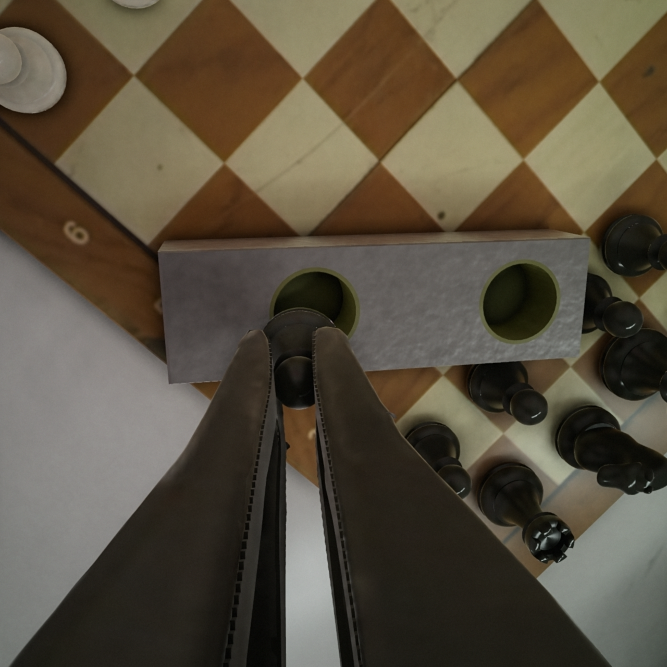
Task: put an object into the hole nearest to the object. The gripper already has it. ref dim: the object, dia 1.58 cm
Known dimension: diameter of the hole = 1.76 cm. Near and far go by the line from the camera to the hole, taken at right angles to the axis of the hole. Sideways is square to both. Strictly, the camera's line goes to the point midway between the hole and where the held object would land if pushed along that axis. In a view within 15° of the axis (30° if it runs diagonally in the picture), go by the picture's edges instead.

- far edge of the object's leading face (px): (319, 381)
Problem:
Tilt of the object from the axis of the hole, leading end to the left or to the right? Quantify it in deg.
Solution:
right, 7.6°
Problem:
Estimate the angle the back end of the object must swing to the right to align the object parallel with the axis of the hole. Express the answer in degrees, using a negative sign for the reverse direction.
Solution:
7.6
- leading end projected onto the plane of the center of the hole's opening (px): (292, 328)
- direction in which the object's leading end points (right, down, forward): [-0.03, -0.27, 0.96]
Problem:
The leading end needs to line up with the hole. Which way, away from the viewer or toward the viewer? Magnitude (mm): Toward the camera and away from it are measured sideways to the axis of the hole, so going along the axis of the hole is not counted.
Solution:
toward, 0.6 mm
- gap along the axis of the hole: 14.1 mm
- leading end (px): (300, 346)
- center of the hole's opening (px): (315, 312)
